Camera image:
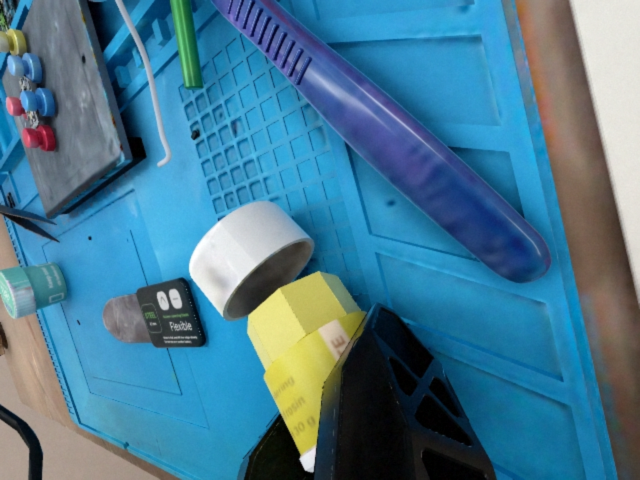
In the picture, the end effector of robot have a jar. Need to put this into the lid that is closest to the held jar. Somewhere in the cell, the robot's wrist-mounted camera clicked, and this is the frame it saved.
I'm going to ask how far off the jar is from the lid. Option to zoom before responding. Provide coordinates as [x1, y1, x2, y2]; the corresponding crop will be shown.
[210, 200, 420, 410]
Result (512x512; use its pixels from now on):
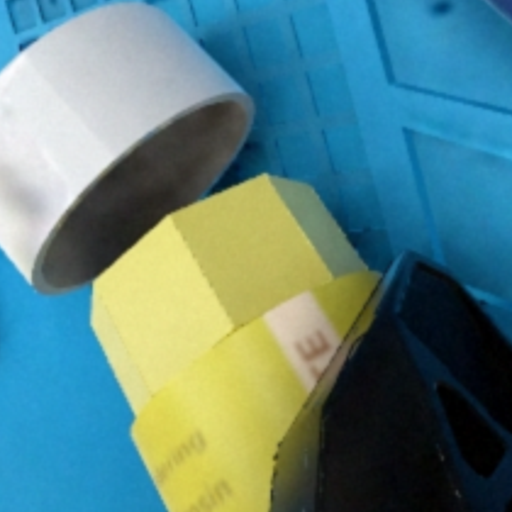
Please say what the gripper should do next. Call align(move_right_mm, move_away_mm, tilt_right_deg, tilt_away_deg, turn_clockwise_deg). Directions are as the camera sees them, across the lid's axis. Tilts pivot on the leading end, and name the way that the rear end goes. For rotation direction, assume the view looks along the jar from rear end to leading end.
align(0.0, -0.1, 11, 7, 0)
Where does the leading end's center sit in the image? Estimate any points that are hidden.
(202, 253)
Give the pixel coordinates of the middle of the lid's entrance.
(150, 196)
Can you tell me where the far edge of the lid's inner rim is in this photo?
(174, 222)
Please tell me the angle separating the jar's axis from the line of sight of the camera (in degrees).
70
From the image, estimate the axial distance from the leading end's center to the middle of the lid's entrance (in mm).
9.6
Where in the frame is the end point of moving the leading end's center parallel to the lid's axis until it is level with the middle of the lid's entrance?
(150, 196)
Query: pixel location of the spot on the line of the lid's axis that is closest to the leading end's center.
(202, 253)
